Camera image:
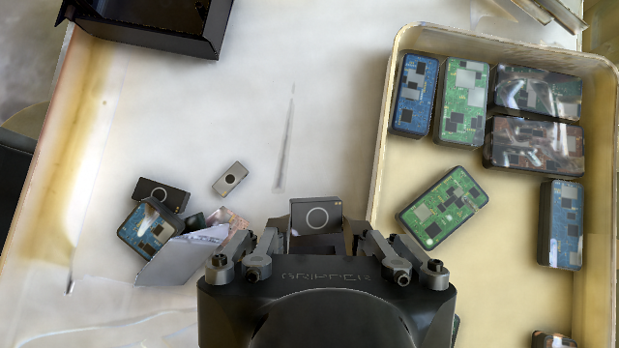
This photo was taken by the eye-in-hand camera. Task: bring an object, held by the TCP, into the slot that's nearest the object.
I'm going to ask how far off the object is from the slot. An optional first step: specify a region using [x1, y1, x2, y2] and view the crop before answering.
[250, 170, 380, 300]
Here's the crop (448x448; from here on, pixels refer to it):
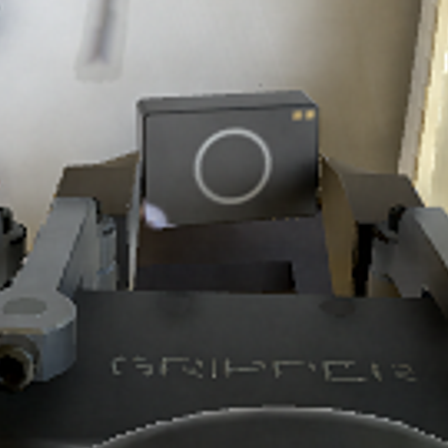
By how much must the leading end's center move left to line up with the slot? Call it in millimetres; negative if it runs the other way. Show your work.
Leading end at [226, 213], slot at [203, 277]
Gap along the axis ≈ 10.8 mm
Pushed straight in, it lands at [228, 261]
Its miss has a component of 25.3 px right
Scale that way ≈ 4.86 px/mm
Offset = 25.3 / 4.86 = 5.2 mm
Final answer: 5.2
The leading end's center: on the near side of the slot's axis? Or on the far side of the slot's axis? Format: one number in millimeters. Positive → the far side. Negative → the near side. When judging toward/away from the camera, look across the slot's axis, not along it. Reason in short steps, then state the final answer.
Leading end at [226, 213], slot at [203, 277]
Gap along the axis ≈ 10.8 mm
Pushed straight in, it lands at [228, 261]
Its miss has a component of 15.5 px to the far side
Scale that way ≈ 2.38 px/mm
Offset = 15.5 / 2.38 = 6.5 mm
Final answer: 6.5
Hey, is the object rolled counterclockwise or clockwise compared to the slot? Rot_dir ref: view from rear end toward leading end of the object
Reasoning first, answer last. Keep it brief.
Across its leading end, its midline runs from [140, 220] to [311, 207]
Matched to the slot, that would run from [139, 214] to [314, 213]
So it's rolled about 10° counterclockwise
Final answer: Counterclockwise
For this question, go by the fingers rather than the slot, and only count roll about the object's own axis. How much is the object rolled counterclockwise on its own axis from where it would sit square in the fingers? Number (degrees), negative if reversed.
11
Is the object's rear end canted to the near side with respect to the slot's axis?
No
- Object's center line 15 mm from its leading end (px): [227, 143]
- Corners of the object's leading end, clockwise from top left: [136, 210], [303, 198], [318, 217], [144, 230]
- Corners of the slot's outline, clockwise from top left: [114, 266], [290, 261], [296, 289], [110, 295]
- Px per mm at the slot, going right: 4.9
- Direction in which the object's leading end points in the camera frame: [0.00, 0.98, 0.20]
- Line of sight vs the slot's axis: 61°
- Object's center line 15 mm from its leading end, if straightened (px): [225, 145]
